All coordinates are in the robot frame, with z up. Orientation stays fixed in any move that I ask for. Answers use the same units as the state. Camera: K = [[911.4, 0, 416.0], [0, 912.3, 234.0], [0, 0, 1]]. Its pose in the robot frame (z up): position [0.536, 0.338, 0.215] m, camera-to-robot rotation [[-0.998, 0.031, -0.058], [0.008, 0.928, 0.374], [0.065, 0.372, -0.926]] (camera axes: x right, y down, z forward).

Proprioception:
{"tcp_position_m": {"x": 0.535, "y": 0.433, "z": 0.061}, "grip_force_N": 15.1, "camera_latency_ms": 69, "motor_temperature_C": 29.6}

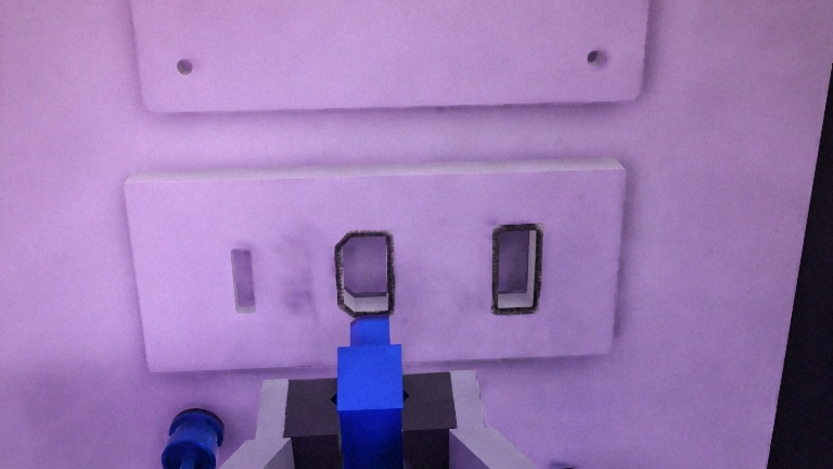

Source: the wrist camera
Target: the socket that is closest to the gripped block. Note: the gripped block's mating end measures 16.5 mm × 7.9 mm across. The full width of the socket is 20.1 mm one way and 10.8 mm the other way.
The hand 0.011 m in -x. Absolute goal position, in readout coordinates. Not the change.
{"x": 0.524, "y": 0.433, "z": 0.061}
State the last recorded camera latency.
69 ms
